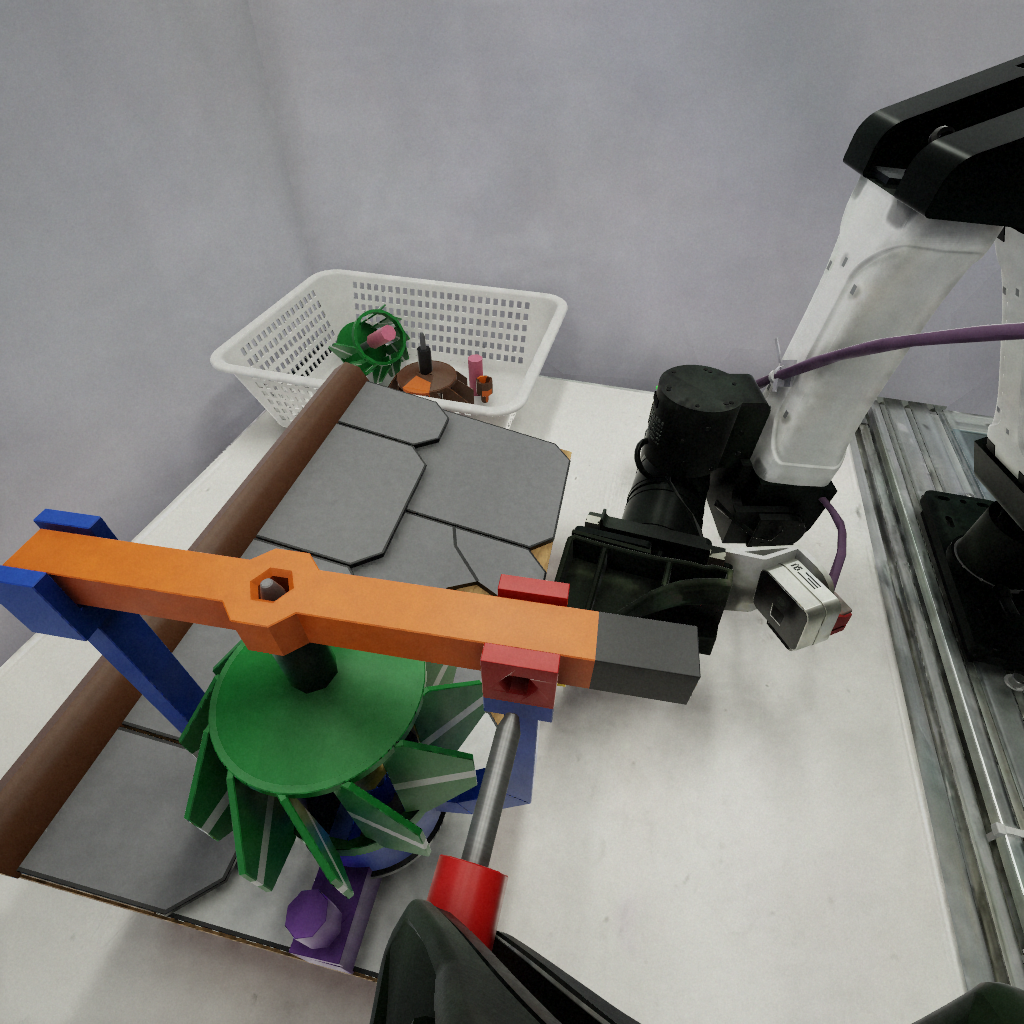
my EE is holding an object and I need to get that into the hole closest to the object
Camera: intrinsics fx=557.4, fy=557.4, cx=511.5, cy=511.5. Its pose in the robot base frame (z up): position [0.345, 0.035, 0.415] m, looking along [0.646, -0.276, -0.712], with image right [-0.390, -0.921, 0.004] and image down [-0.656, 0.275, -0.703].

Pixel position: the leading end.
(512, 714)
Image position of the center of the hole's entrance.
(518, 685)
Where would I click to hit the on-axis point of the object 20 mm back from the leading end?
(489, 803)
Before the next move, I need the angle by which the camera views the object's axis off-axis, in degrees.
74.7
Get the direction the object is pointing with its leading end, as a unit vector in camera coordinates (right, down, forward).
[0.25, -0.78, 0.56]
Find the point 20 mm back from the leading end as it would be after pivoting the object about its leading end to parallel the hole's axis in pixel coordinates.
(496, 801)
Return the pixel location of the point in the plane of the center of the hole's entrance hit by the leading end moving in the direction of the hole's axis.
(515, 700)
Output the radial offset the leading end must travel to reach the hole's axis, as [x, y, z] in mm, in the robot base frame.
[-0.4, -0.5, 7.7]
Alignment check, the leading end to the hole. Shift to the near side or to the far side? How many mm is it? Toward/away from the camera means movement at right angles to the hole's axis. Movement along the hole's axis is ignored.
7.8 mm to the near side
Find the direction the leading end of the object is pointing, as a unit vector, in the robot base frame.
[0.78, -0.61, 0.15]
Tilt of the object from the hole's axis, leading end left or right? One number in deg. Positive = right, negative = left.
3.9
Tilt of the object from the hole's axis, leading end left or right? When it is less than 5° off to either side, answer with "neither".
neither
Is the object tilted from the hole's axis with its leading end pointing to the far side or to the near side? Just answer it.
near side
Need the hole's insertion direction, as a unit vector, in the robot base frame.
[0.84, -0.55, 0.01]
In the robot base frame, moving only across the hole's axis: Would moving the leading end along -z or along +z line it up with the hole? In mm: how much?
7.7 mm +z
